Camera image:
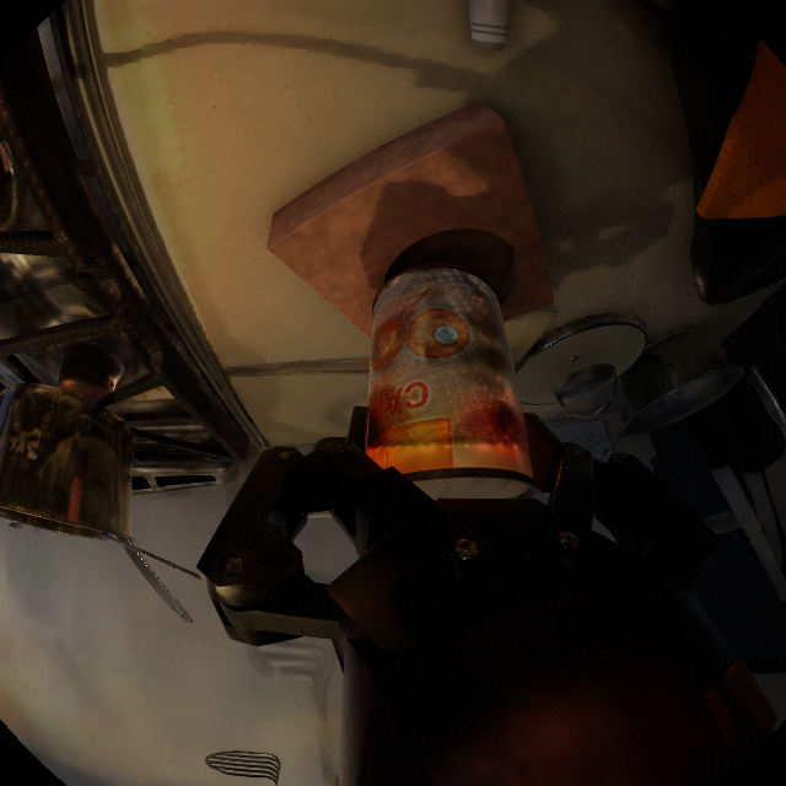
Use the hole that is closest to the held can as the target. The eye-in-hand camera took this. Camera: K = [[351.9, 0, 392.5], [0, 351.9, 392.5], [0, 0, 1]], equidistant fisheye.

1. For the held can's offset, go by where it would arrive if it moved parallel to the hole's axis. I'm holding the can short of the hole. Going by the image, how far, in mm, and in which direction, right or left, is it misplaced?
14.2 mm, left
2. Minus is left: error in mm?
-14.2 mm
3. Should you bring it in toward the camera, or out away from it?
In toward the camera
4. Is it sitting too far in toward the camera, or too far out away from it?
Too far out away from it
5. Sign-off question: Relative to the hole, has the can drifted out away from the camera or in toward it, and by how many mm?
Out away from the camera, 11.1 mm
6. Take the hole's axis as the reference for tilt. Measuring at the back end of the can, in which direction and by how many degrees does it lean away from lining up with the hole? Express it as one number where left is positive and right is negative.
+6.5°
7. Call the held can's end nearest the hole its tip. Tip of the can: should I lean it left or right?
Left.
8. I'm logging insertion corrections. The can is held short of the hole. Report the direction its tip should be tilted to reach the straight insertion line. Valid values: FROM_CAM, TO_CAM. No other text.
TO_CAM
